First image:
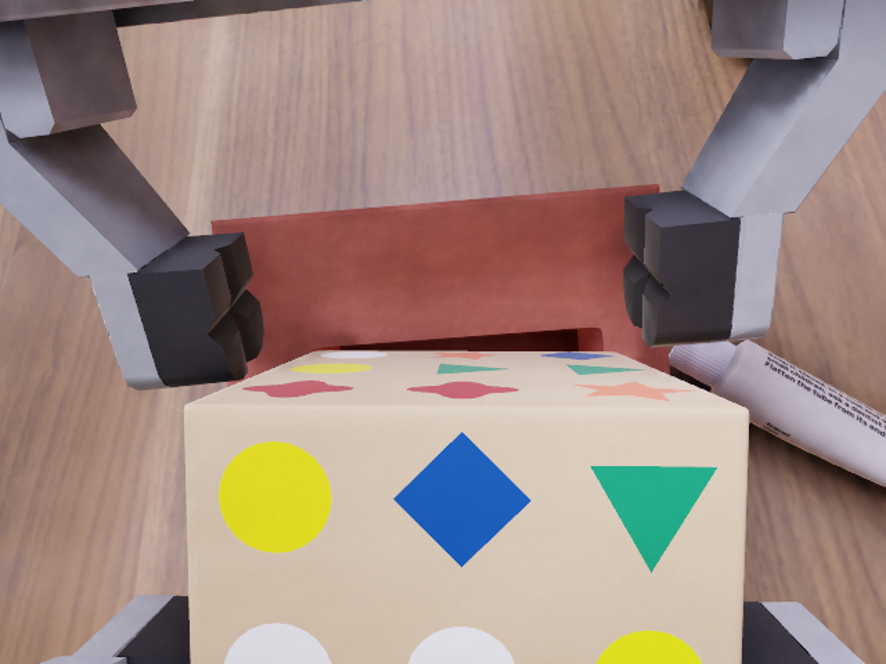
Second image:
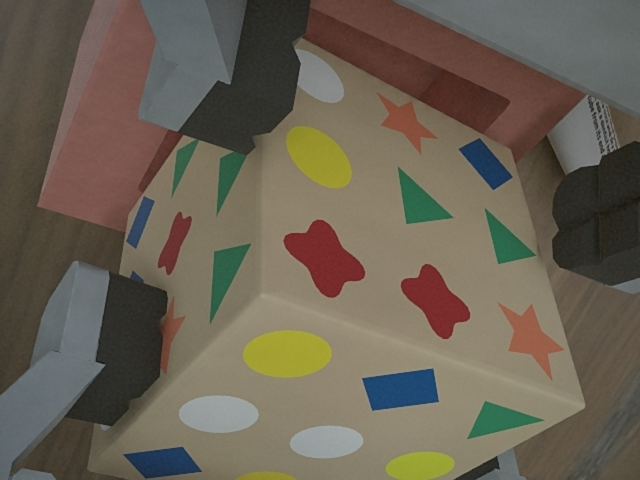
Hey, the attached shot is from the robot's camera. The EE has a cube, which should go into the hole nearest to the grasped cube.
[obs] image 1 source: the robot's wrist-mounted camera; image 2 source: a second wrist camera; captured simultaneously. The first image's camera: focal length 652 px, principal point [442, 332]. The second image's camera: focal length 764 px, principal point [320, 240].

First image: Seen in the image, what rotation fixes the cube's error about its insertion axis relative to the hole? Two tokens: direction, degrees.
anticlockwise 4

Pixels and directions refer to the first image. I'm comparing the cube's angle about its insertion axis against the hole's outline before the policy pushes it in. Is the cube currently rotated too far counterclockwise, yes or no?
No.

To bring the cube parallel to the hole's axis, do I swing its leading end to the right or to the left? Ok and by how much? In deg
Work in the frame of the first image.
0°

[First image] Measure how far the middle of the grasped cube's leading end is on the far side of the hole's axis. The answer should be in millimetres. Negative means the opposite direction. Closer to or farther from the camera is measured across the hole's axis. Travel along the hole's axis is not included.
0.8
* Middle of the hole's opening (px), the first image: [466, 480]
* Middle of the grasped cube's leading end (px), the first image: [463, 499]
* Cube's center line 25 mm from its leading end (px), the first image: [463, 554]
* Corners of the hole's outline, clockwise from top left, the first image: [310, 348], [602, 326], [619, 611], [335, 627]
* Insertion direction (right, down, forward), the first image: [0.03, -0.07, 1.00]
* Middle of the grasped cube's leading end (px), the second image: [313, 181]
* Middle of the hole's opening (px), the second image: [315, 147]
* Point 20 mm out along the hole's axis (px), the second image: [319, 219]
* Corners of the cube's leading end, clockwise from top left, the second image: [264, 14], [512, 147], [347, 294], [127, 213]
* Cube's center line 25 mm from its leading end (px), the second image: [318, 280]
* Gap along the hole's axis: 9.4 mm
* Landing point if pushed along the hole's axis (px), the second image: [312, 149]
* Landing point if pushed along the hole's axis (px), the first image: [464, 484]
